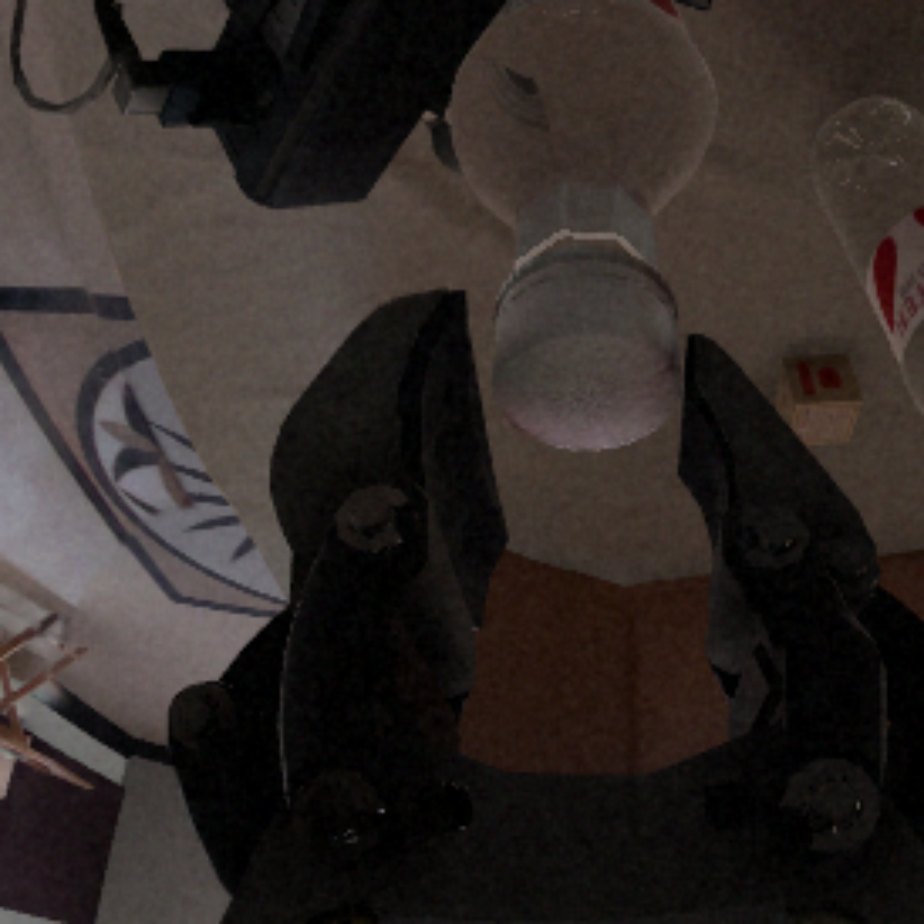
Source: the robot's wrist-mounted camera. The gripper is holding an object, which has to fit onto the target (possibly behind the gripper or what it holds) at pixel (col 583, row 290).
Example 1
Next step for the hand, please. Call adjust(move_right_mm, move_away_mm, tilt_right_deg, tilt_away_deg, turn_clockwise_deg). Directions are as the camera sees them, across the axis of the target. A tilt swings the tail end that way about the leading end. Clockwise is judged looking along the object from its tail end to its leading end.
adjust(-0.4, -4.9, 0, -2, 0)
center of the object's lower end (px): (585, 318)
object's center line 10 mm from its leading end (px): (586, 357)
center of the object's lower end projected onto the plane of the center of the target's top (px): (585, 310)
